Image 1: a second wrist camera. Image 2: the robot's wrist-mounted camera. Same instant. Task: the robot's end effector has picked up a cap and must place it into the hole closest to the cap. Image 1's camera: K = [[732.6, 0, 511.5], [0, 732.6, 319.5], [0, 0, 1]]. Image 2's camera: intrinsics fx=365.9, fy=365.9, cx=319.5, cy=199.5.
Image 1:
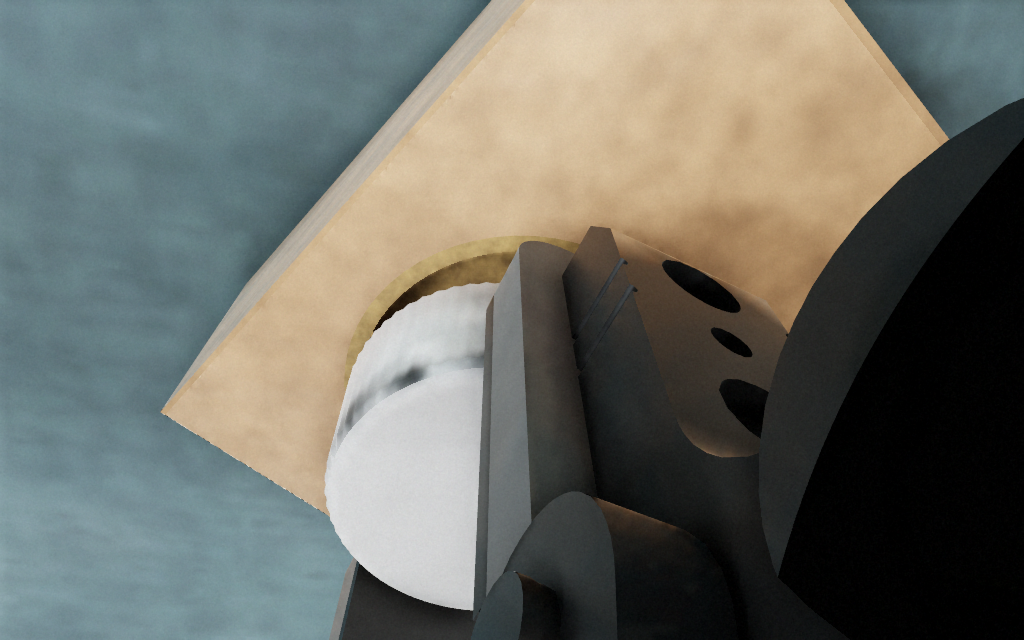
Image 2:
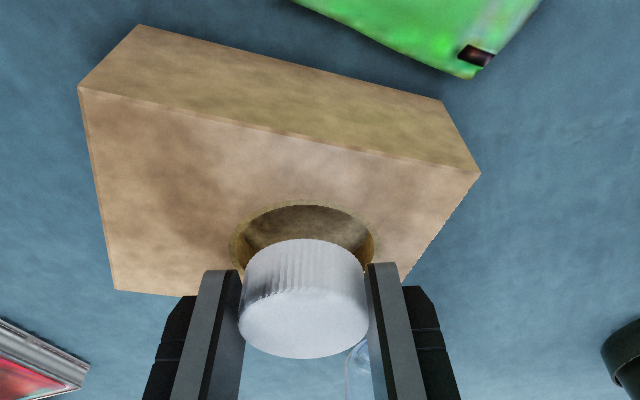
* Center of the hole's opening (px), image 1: (519, 395)
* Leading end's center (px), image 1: (492, 402)
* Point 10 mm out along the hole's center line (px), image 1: (520, 450)
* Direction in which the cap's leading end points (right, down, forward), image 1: [-0.04, -0.51, 0.86]
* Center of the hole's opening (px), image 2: (305, 254)
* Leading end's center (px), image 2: (304, 275)
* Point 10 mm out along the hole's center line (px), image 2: (305, 285)
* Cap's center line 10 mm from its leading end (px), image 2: (304, 307)
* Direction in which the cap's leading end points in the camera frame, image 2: [-0.02, -0.66, 0.75]
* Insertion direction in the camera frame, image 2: [-0.03, -0.68, 0.73]
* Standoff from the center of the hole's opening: 4.2 mm
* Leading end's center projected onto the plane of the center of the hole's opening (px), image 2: (304, 262)
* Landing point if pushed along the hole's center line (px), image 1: (492, 381)

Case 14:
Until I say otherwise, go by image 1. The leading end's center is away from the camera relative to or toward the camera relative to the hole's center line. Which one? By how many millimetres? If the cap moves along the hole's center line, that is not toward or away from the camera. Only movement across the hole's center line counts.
2.1 mm toward

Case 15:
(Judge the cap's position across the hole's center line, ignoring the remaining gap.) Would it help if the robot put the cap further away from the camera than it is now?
Yes

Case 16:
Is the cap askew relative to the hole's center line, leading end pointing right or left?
Left

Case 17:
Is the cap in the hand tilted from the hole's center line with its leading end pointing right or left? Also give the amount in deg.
2° left

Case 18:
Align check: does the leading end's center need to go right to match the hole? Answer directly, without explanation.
Yes

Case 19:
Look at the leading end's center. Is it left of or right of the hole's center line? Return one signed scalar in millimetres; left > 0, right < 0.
3.1
